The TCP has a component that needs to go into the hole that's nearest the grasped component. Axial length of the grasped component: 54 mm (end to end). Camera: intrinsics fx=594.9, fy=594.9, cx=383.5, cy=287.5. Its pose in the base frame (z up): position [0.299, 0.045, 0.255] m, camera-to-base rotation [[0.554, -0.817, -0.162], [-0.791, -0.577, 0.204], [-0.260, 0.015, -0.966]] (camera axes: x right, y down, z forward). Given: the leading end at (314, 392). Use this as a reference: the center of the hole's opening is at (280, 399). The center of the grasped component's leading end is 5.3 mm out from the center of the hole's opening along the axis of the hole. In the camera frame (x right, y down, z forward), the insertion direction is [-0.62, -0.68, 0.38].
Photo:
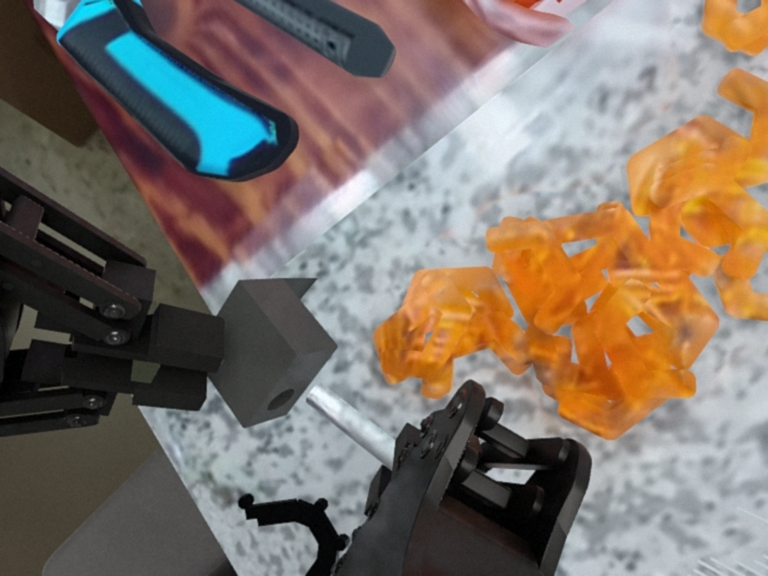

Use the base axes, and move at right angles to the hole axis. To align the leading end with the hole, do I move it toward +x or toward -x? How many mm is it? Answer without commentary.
9 mm -x
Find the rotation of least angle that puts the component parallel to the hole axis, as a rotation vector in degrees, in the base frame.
[-6, -2, -12]
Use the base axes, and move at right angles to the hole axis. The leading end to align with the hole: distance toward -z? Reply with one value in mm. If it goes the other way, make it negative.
-4
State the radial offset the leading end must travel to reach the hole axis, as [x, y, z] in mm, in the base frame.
[-8.7, 2.2, 3.6]
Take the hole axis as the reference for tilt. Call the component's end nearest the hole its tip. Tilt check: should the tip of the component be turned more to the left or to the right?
right
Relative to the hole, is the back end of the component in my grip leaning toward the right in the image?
Yes
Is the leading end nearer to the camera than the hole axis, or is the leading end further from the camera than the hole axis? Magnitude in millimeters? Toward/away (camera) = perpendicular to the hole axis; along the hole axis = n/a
1 mm nearer
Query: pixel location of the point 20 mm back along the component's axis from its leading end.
(362, 430)
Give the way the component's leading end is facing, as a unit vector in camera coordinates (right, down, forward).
[-0.78, -0.53, 0.32]
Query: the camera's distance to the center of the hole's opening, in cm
19.9 cm
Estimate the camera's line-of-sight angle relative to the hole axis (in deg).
70
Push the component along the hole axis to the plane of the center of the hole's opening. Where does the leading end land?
(304, 380)
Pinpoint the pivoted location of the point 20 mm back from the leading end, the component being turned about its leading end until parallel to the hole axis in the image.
(351, 441)
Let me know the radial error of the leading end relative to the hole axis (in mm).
10
